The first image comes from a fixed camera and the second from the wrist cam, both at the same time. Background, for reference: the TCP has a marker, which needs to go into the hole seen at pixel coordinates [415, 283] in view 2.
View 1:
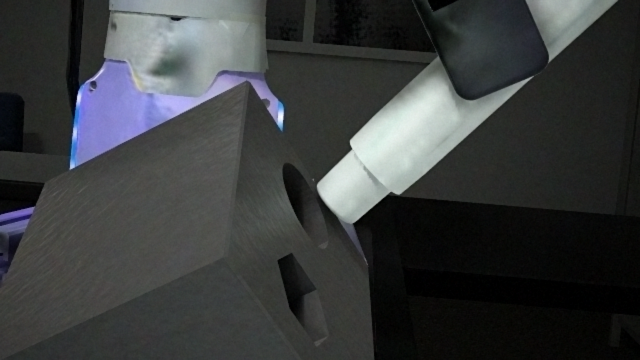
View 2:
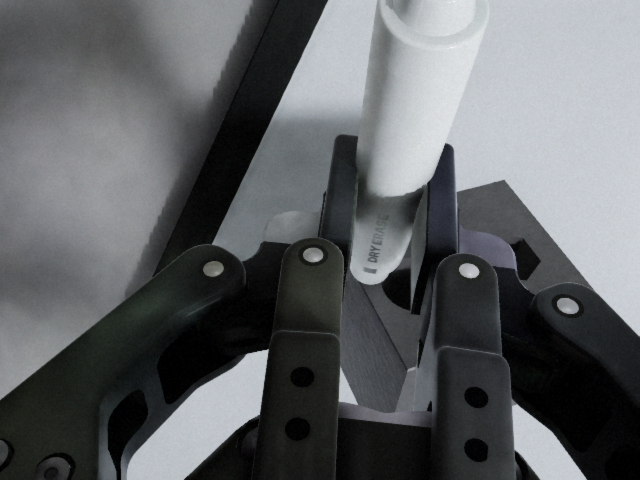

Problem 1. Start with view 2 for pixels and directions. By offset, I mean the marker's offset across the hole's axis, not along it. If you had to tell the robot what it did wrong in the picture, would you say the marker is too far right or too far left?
I'd say it's too far left.

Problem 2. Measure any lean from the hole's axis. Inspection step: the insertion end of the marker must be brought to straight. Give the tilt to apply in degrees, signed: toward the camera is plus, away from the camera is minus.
17°

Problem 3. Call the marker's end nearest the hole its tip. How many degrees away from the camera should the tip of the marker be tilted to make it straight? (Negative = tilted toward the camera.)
-17°

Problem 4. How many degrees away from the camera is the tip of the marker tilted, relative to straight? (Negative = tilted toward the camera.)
17°

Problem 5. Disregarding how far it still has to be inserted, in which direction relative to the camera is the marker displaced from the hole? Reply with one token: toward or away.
away

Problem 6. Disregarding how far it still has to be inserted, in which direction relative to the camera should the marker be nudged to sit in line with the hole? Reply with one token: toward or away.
toward

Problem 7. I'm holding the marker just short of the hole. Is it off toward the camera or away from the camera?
It's off away from the camera.
